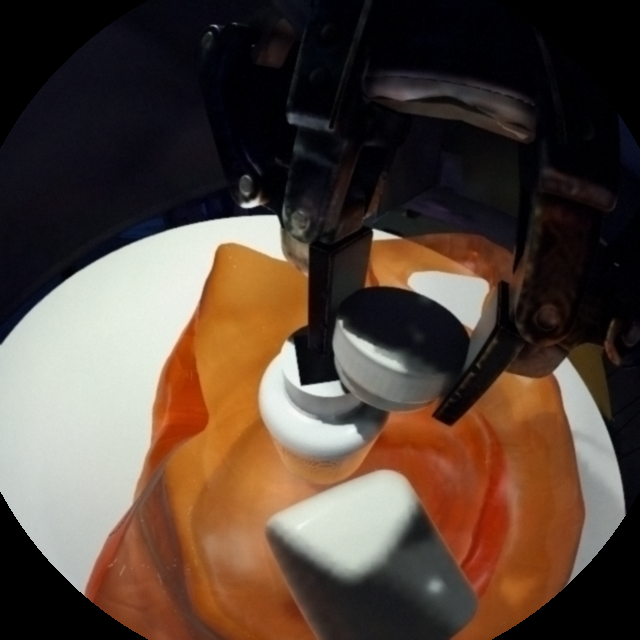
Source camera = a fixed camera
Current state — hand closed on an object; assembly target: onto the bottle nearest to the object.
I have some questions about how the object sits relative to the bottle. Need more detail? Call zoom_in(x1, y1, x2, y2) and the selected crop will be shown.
zoom_in(220, 240, 520, 540)
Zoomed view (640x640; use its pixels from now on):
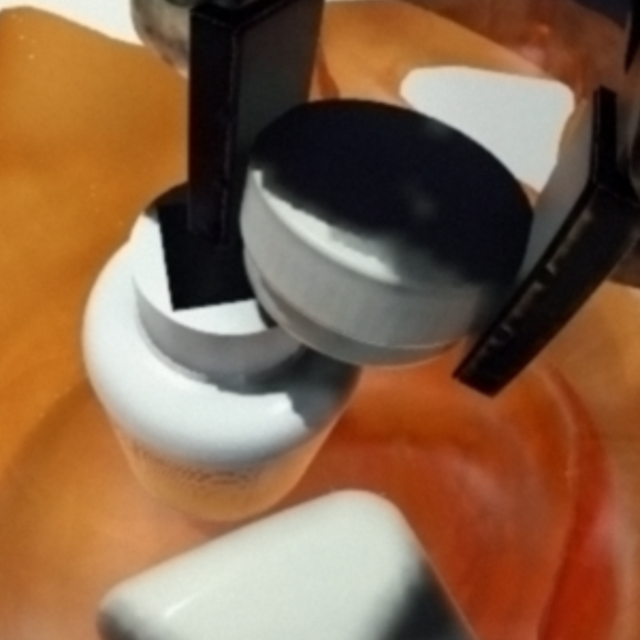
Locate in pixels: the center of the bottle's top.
[230, 245]
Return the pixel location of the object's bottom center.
[365, 264]
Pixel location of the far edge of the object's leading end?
[368, 192]
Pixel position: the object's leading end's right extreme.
[476, 290]
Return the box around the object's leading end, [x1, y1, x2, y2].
[244, 187, 476, 367]
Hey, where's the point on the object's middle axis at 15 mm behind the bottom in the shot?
[397, 184]
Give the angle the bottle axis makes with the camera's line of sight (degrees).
38°
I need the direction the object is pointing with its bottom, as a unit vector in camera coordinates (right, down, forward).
[-0.10, 0.80, 0.59]
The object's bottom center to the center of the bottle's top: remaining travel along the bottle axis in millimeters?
4.0 mm
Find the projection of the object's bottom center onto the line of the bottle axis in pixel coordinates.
[231, 229]
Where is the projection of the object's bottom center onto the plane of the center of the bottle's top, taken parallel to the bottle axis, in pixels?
[359, 280]
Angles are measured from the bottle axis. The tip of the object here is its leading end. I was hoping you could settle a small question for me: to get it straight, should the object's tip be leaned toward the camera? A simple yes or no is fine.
No
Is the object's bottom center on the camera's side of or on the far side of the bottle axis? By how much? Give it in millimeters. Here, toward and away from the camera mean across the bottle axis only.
camera's side, 1.6 mm
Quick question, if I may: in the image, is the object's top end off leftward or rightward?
It is off 3° rightward.
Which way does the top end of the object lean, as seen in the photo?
Right
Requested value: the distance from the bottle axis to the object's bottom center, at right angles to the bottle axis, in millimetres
20.9 mm
